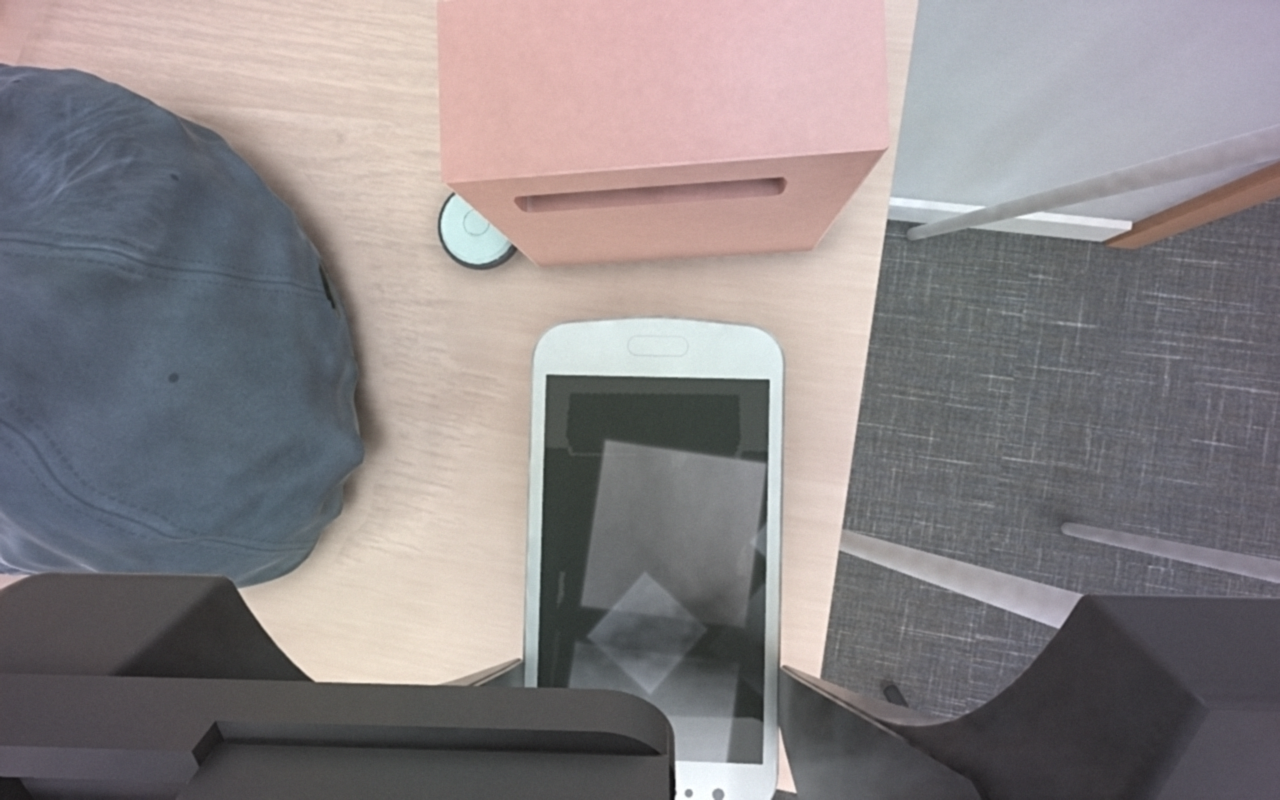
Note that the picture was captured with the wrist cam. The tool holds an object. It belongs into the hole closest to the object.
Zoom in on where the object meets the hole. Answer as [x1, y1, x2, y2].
[280, 40, 1040, 800]
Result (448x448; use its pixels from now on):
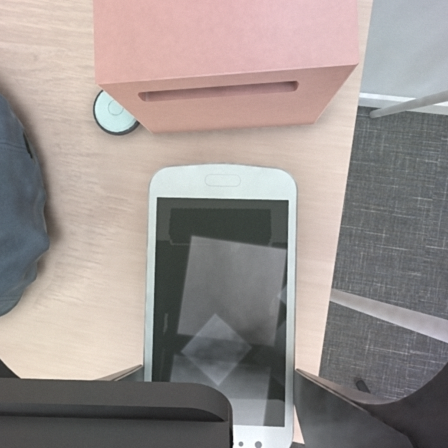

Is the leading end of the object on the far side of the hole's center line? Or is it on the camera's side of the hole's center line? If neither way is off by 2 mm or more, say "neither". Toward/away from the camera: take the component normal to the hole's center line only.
far side

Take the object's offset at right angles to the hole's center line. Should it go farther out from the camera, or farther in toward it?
Farther in toward the camera, 3.7 mm.

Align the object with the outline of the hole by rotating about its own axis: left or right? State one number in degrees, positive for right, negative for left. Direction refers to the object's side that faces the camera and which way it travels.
-4

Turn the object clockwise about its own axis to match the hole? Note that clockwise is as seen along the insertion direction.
no

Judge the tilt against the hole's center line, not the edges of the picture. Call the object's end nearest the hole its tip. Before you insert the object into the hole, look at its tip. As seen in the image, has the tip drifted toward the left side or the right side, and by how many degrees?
The right side, 3 degrees

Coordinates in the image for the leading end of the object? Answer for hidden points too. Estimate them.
[223, 162]

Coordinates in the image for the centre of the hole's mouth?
[216, 91]

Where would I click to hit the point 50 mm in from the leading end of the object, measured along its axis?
[220, 272]

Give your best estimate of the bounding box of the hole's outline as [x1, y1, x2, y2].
[138, 81, 299, 101]

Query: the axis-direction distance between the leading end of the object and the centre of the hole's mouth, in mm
31.1 mm

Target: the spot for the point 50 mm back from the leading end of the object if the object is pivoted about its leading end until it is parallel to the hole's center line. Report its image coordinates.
[226, 272]
